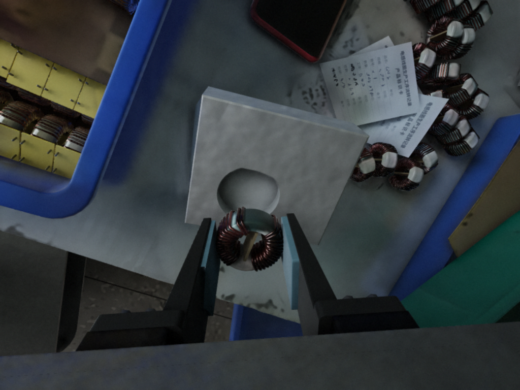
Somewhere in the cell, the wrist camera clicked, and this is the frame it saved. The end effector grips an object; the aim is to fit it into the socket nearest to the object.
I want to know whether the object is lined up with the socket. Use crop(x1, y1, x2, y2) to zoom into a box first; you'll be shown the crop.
crop(190, 160, 330, 300)
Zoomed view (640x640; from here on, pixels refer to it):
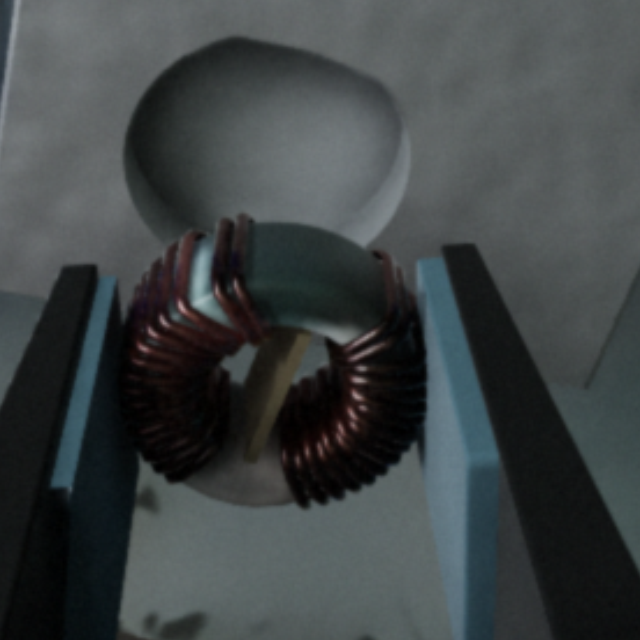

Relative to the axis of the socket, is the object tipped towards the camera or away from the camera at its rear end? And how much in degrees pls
Away, 0.7°

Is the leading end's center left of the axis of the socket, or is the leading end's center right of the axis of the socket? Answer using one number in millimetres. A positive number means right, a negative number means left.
0.3

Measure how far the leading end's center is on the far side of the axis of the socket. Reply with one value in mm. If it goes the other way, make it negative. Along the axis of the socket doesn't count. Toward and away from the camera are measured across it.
5.4

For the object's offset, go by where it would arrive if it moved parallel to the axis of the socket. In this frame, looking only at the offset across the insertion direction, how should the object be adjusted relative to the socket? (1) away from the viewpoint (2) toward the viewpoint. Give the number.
2

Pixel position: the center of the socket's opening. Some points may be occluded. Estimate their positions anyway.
(267, 164)

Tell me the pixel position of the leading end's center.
(273, 318)

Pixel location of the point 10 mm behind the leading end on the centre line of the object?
(274, 371)

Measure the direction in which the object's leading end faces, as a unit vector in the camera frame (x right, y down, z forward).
[-0.05, -0.52, 0.85]

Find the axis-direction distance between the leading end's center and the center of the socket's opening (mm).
29.1 mm

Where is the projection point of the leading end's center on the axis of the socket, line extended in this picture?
(269, 283)

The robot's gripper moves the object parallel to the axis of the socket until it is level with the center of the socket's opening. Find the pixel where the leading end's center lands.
(270, 196)

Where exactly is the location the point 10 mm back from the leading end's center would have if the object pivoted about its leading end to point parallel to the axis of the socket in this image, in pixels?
(274, 370)

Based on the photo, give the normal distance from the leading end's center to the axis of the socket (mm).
5.5 mm
